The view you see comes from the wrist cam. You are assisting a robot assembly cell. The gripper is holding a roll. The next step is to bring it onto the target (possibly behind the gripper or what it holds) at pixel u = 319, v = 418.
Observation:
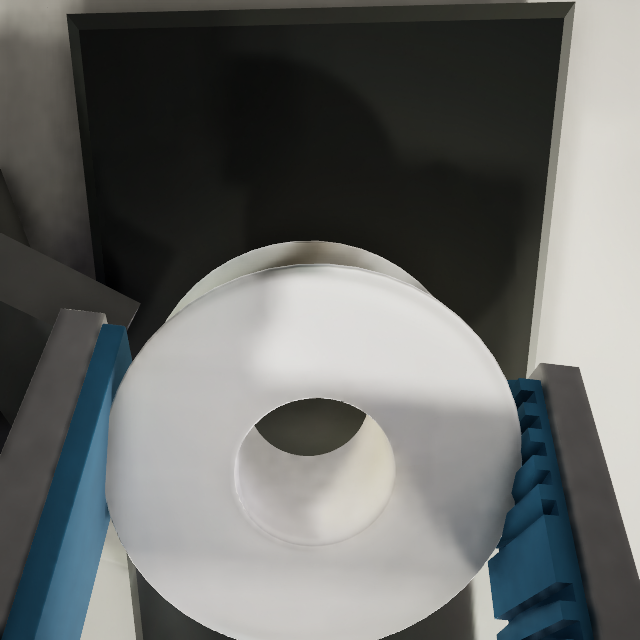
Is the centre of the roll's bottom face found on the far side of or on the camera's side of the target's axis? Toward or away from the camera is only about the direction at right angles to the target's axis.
camera's side
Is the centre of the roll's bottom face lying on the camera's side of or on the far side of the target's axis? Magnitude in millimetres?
21 mm to the camera's side
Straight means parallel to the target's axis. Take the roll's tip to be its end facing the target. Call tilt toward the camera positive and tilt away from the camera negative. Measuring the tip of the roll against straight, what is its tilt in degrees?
-8°
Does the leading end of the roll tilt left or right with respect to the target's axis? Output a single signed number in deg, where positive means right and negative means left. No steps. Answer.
-2
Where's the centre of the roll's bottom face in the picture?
(308, 400)
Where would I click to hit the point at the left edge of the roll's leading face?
(147, 406)
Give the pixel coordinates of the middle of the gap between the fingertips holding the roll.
(318, 384)
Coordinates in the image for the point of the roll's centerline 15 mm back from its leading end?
(312, 434)
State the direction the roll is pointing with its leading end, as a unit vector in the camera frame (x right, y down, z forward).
[-0.05, -0.24, 0.97]
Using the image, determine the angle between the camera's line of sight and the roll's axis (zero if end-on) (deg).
21
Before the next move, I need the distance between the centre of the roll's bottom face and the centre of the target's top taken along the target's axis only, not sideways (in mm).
29
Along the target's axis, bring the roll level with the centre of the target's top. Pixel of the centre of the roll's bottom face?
(308, 338)
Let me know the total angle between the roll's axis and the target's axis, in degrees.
8
